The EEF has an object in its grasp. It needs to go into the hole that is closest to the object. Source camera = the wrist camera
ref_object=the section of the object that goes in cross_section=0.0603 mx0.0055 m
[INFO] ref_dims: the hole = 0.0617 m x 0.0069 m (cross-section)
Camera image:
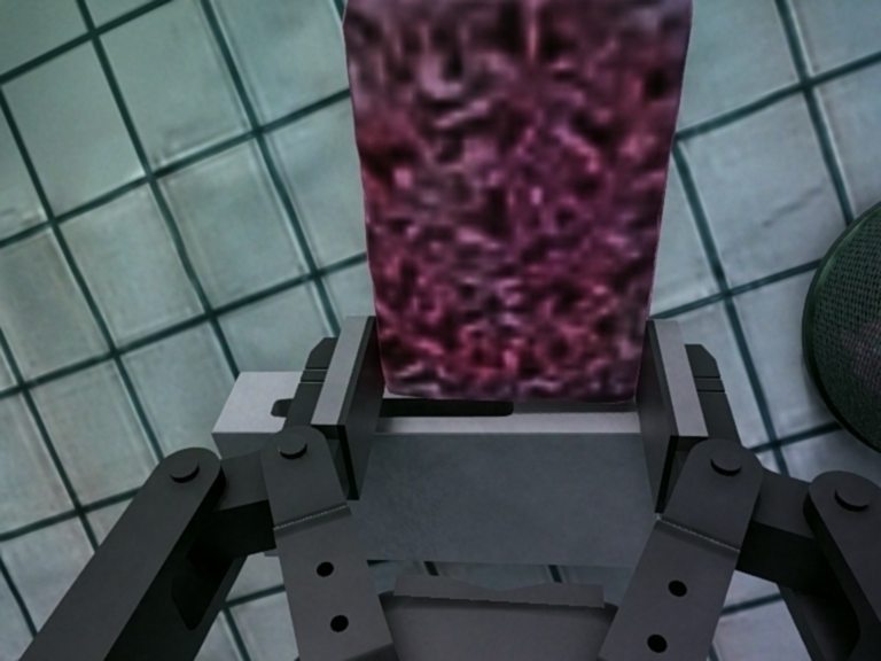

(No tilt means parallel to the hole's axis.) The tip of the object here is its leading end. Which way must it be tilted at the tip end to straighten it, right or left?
right
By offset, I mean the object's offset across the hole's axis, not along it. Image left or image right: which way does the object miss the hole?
Image right
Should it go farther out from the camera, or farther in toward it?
Farther out from the camera, 5.8 mm.
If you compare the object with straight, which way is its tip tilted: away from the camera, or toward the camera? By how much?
Toward the camera, 4 degrees
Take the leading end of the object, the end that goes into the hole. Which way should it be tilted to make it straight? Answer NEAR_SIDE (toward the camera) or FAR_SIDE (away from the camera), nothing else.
FAR_SIDE
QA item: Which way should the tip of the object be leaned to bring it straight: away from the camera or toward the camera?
The tip should be leaned 4° away from the camera.
